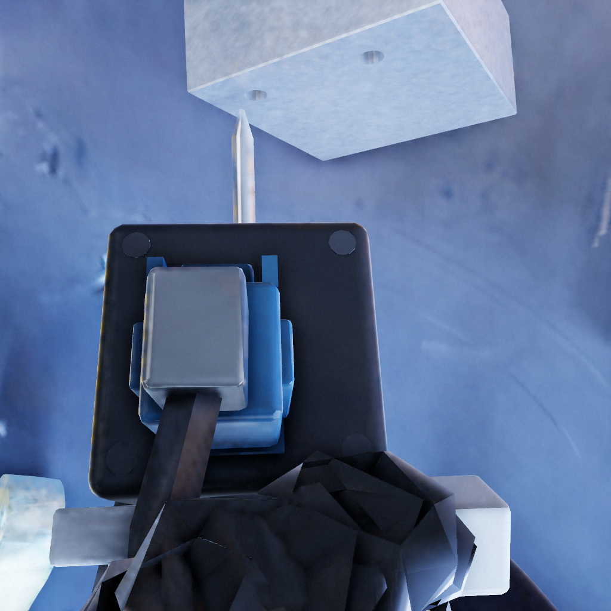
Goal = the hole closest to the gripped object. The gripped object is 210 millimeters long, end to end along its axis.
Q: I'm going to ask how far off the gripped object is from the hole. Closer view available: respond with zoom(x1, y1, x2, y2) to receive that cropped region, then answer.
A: zoom(170, 40, 320, 190)
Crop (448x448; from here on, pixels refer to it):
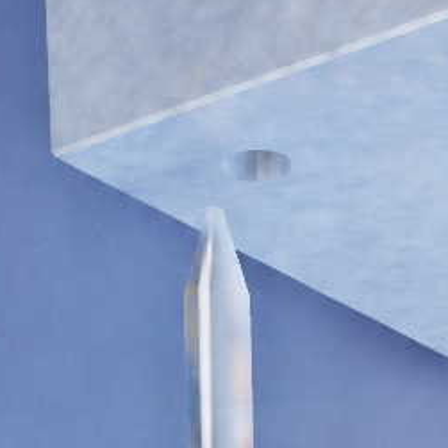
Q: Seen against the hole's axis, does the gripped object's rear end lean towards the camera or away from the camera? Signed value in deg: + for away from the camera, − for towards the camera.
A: 2.1
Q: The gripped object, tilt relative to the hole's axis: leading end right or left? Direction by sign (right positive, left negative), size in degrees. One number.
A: 1.5
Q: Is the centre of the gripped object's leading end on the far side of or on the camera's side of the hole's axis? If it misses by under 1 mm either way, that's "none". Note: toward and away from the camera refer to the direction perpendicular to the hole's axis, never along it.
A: camera's side
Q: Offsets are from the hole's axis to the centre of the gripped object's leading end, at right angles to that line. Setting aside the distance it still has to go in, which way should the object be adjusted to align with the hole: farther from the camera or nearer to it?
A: Farther
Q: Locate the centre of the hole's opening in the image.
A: (256, 166)
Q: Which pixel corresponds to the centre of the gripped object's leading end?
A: (214, 209)
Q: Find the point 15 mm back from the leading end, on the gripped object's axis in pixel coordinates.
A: (217, 371)
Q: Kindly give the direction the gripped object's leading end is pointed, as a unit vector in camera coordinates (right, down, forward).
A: [-0.02, -1.00, 0.04]
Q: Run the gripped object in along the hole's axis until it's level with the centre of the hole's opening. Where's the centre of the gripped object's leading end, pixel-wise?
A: (211, 150)
